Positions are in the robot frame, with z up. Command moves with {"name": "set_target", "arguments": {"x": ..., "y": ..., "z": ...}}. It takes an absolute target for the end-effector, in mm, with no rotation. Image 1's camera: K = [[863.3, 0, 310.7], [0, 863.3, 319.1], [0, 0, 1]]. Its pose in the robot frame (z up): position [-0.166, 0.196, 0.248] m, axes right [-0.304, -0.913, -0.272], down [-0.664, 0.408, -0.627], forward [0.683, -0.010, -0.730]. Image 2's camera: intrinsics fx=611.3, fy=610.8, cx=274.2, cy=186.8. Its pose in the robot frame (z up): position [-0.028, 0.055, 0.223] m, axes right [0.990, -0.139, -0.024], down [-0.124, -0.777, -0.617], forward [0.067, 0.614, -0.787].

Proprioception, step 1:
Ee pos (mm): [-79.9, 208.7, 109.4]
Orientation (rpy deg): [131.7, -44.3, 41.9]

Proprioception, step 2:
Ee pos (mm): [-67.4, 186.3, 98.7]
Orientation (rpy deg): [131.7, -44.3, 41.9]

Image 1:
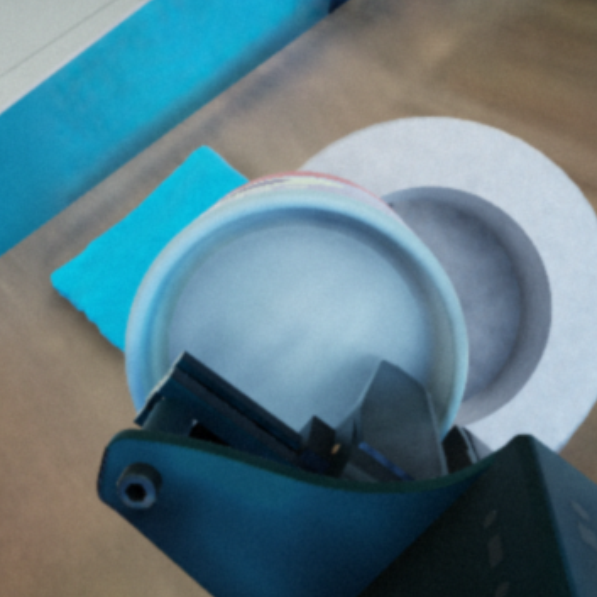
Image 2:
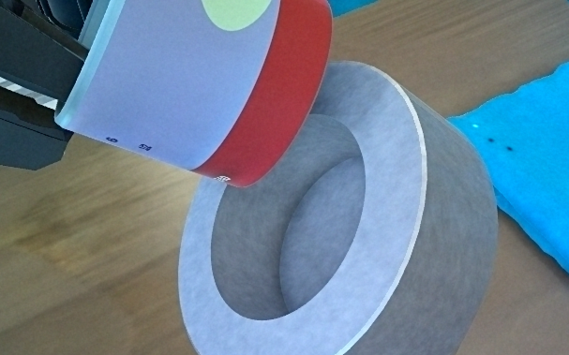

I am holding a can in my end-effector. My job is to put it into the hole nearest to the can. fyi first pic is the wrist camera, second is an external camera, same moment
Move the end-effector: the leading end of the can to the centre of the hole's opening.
{"name": "set_target", "arguments": {"x": -70.4, "y": 155.8, "z": 77.4}}
